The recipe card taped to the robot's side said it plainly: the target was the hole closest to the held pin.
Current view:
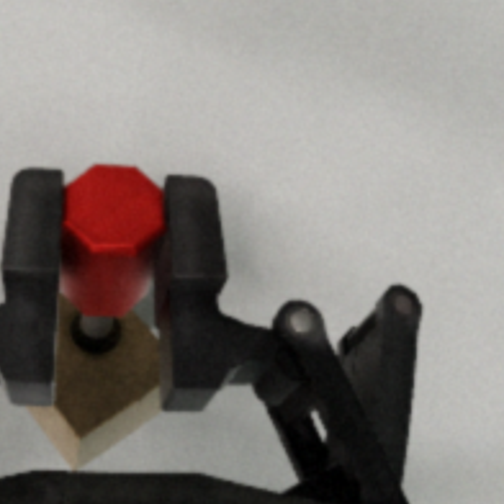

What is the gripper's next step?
Tilt the held pin's rear end 9.4° farther from the camera, pivoting on its leading end. Then push it straight in.
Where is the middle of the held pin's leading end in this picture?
[96, 325]
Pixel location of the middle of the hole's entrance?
[95, 330]
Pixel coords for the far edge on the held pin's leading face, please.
[98, 312]
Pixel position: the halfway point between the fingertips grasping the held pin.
[110, 195]
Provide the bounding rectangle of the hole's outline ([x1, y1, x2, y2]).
[69, 308, 121, 354]
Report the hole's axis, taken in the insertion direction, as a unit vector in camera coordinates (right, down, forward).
[-0.08, 0.62, 0.78]
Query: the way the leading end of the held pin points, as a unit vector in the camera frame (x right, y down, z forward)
[-0.06, 0.49, 0.87]
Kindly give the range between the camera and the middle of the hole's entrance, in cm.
14.1 cm
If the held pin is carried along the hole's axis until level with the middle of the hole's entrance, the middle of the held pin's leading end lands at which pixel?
[95, 330]
